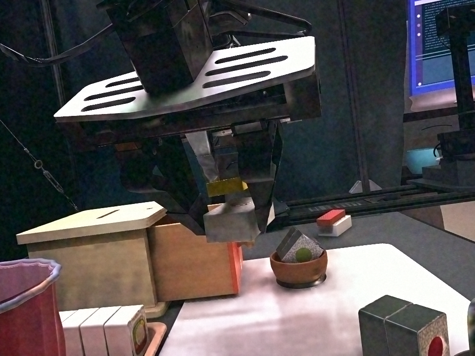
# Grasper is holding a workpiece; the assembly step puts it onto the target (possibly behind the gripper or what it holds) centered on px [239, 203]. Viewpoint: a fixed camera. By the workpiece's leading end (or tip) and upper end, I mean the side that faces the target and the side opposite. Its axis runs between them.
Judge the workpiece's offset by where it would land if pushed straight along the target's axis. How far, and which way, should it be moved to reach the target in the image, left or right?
3.6 mm right
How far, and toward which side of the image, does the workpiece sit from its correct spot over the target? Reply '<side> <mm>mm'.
left 3.6mm
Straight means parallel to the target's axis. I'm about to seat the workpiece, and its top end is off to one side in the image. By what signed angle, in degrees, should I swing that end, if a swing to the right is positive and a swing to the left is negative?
3.0°
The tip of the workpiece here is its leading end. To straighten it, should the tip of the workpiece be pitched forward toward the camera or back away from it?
The tip should be pitched back away from the camera.
